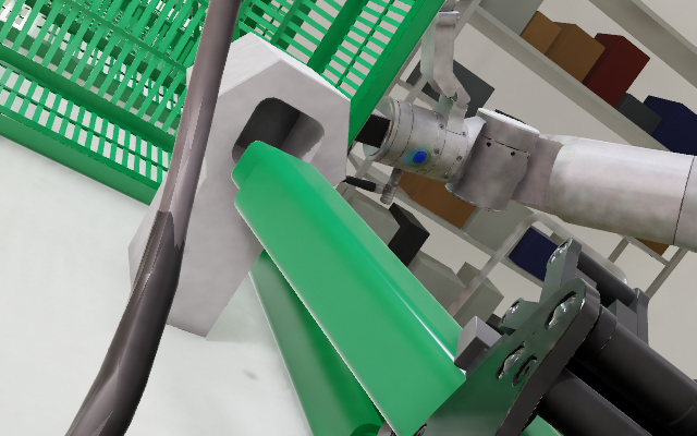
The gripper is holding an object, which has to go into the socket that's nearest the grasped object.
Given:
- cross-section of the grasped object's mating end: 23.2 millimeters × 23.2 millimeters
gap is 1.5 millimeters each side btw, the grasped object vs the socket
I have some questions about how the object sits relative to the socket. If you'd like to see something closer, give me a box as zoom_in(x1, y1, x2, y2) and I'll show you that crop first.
zoom_in(80, 0, 430, 350)
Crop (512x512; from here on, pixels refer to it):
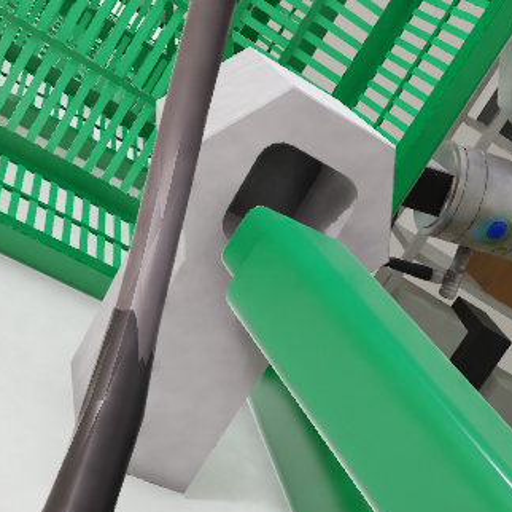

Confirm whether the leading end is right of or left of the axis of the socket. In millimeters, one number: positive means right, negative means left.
-8.2

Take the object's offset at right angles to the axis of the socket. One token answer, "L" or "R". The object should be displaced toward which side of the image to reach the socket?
R

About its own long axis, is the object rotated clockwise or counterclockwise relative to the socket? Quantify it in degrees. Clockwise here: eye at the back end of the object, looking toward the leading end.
1° clockwise

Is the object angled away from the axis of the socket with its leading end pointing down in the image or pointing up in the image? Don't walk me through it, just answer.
up

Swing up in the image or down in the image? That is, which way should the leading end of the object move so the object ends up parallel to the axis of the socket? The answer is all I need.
down

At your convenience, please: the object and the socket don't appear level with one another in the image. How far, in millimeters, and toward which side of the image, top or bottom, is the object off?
Toward the bottom, 4.9 mm

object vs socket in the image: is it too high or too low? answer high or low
low

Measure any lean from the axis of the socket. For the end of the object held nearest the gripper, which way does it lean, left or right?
right

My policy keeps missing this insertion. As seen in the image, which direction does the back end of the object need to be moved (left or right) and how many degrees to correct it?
Left, 12 degrees

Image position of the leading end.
(261, 242)

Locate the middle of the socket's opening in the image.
(291, 210)

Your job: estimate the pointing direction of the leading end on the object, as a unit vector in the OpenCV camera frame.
[-0.49, -0.55, 0.68]

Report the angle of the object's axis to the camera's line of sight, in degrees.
39

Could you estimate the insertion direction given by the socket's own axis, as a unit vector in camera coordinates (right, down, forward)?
[-0.30, -0.39, 0.87]

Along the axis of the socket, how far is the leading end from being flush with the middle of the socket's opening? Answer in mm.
5.8 mm

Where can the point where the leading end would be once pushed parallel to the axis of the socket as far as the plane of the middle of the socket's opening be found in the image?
(256, 234)

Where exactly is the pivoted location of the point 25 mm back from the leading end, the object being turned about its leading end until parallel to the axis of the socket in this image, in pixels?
(285, 282)
